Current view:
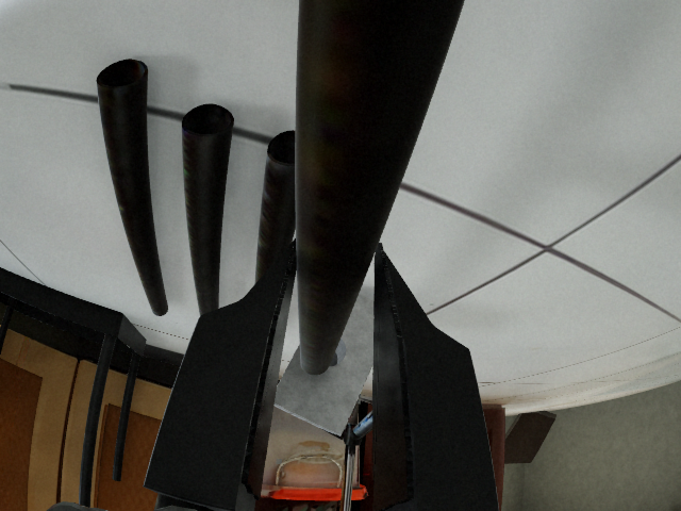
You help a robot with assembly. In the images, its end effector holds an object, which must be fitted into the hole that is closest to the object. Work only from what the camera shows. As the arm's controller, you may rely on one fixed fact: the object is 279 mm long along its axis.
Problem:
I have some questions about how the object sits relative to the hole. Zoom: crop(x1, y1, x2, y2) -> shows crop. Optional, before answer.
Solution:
crop(250, 310, 370, 430)
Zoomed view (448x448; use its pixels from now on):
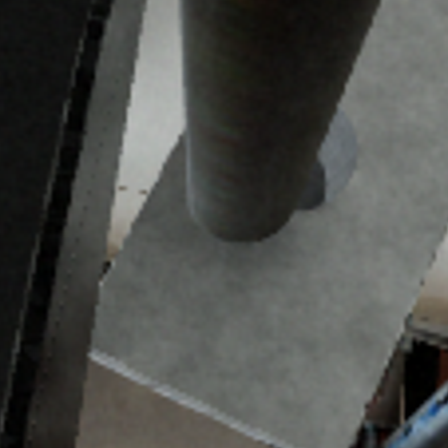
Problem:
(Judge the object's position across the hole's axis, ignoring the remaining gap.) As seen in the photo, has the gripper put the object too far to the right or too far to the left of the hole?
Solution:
It has put it too far to the left.
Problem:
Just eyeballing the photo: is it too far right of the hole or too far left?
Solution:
It's too far left.
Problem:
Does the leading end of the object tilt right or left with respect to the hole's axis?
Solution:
right
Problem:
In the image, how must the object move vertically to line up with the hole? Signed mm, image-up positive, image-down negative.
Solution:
+8 mm
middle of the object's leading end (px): (242, 191)
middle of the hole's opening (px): (291, 149)
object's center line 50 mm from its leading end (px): (254, 118)
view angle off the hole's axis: 13.8 deg
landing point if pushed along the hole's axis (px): (240, 194)
